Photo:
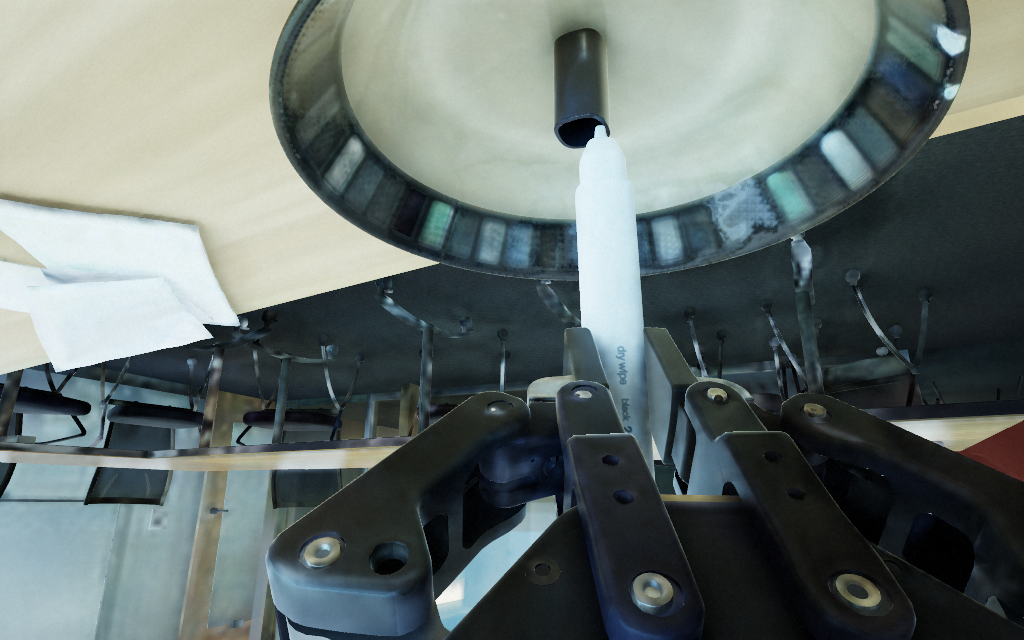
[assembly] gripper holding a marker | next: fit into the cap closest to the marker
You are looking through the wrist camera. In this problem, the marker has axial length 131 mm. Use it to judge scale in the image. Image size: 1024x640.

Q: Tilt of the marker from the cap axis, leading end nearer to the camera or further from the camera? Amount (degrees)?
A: 1° further

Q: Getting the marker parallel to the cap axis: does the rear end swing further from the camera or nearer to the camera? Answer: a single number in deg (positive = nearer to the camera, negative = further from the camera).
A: -1

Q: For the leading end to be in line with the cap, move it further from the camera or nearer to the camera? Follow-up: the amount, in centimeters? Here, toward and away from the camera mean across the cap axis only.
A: 0.3 cm further

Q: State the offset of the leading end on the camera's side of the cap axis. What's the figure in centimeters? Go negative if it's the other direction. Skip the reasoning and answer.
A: 0.3

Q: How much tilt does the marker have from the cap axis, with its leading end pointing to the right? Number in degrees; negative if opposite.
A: -1
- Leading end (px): [599, 126]
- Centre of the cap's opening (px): [582, 132]
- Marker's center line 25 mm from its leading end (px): [603, 193]

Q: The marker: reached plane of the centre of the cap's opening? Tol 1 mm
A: Yes
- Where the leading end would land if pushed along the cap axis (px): [599, 125]
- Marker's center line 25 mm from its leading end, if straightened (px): [602, 194]
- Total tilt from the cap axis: 1°
